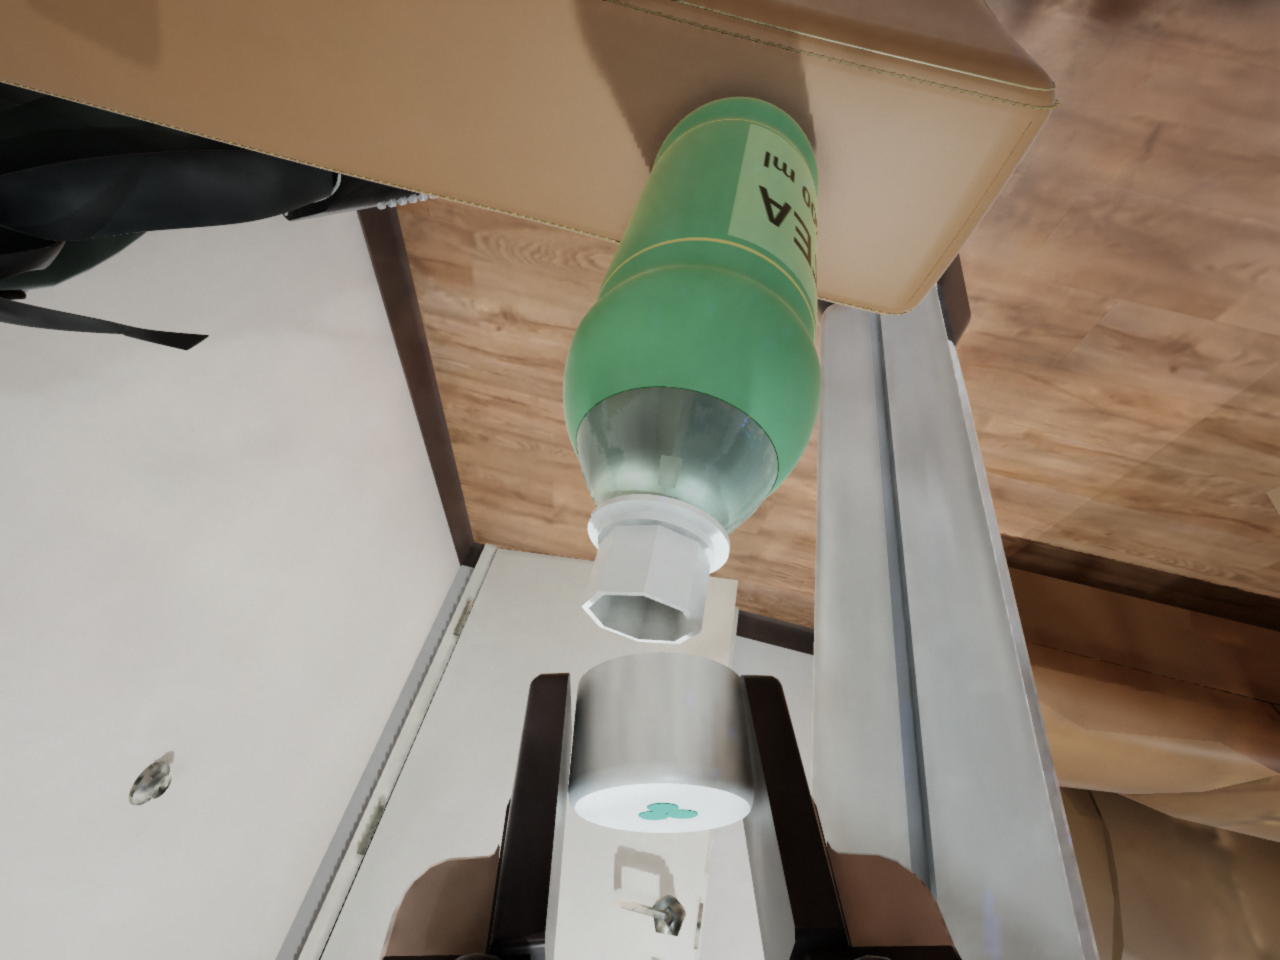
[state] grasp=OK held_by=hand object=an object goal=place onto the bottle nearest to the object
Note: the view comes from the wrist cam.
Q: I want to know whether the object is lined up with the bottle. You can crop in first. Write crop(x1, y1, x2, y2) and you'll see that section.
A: crop(520, 560, 830, 870)
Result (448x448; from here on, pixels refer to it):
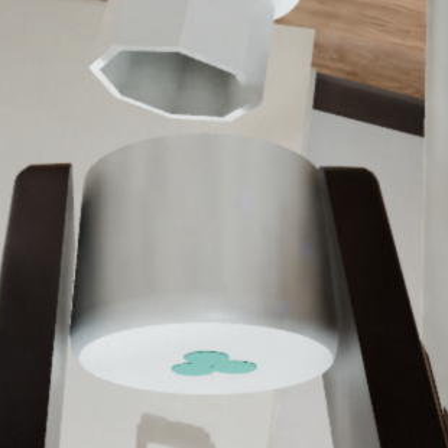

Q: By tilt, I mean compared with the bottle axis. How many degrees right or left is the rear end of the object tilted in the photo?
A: 10.9° right.

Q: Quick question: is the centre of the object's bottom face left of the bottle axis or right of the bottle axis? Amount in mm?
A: right, 6.4 mm

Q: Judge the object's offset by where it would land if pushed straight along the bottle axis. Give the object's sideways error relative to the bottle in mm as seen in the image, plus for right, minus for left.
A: +6.4 mm

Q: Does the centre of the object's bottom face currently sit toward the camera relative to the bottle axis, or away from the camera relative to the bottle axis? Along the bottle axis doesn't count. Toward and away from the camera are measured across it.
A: toward

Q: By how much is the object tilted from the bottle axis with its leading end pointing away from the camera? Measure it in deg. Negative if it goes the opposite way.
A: 8.0

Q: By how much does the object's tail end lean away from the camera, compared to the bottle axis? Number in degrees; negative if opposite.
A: -8.0
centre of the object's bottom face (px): x=202, y=190
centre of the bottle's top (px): x=174, y=86
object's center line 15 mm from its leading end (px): x=204, y=322
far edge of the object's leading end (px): x=193, y=237
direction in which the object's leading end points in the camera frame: [0.01, -0.71, 0.71]
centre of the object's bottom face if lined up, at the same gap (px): x=152, y=187
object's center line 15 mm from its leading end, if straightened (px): x=178, y=322
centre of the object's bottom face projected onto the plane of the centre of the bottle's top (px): x=222, y=86
